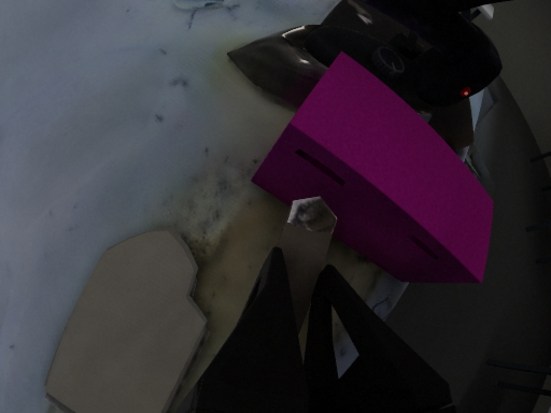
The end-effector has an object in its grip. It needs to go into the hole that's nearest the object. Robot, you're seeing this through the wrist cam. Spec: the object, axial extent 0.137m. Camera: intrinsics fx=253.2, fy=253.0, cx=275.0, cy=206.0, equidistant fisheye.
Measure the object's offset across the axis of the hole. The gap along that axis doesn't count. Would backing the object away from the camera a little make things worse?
Yes
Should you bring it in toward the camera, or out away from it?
In toward the camera
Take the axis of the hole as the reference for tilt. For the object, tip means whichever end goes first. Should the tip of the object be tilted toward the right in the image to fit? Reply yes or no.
yes
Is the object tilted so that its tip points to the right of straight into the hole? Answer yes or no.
no
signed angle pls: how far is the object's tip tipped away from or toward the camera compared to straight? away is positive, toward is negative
-11°
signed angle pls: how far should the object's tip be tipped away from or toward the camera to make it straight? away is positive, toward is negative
+11°
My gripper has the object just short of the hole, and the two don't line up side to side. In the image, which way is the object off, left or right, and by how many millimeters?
Right, 5.1 mm
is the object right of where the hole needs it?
yes
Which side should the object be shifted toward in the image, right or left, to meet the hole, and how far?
Left, 5.1 mm
